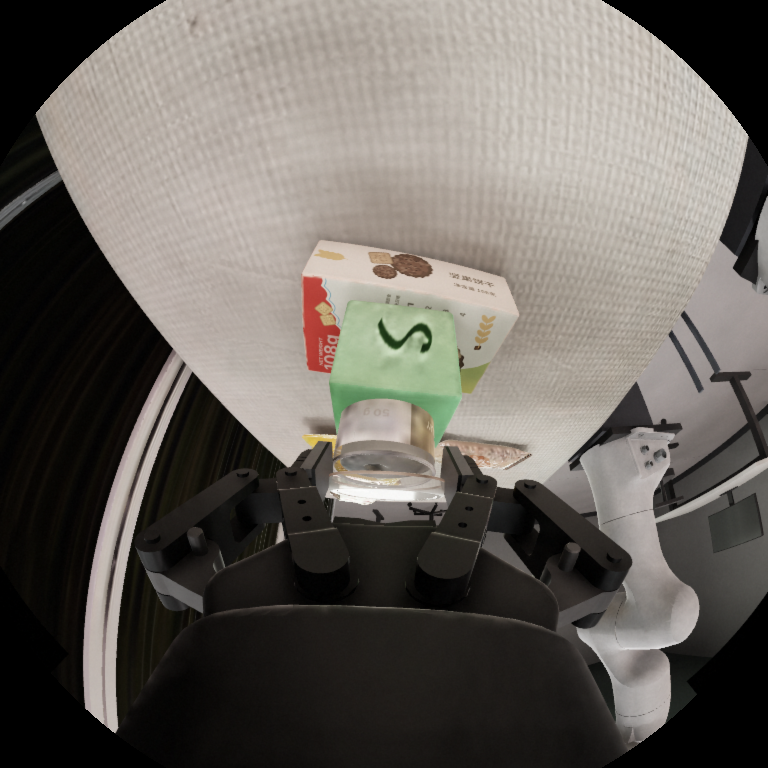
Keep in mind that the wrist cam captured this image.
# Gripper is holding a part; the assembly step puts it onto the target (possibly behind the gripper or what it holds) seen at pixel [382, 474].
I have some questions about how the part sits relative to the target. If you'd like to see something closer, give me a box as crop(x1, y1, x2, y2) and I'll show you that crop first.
crop(310, 380, 510, 580)
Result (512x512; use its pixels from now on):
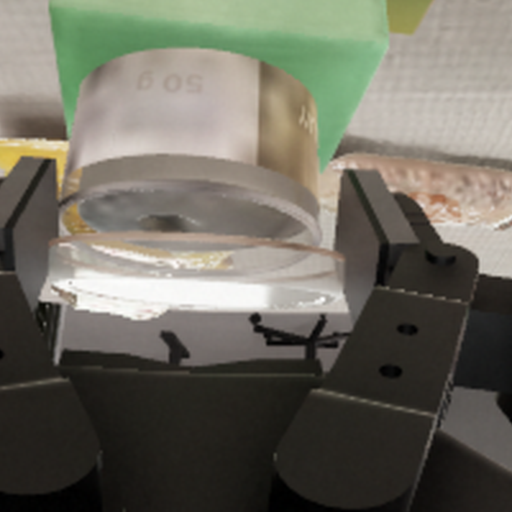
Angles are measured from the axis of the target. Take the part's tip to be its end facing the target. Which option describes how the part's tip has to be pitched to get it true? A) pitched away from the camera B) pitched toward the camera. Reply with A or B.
A
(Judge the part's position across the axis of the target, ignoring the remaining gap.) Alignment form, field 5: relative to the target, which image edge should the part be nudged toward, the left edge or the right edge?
Left edge
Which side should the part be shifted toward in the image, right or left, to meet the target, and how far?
Left, 3 mm
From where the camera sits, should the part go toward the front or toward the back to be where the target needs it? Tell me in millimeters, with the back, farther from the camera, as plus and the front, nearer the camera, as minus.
+6 mm
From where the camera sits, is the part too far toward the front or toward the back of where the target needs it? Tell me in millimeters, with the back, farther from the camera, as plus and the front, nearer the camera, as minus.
-6 mm
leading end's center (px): [197, 259]
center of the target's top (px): [186, 240]
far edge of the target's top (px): [184, 277]
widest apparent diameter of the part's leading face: 305 px
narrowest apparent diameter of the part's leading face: 45 px
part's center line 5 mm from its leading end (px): [196, 283]
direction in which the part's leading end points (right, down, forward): [0.06, -0.89, 0.45]
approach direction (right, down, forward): [0.07, -0.81, 0.58]
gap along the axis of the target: 6 mm
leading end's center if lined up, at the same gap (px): [184, 266]
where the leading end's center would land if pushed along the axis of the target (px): [199, 233]
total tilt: 9 deg
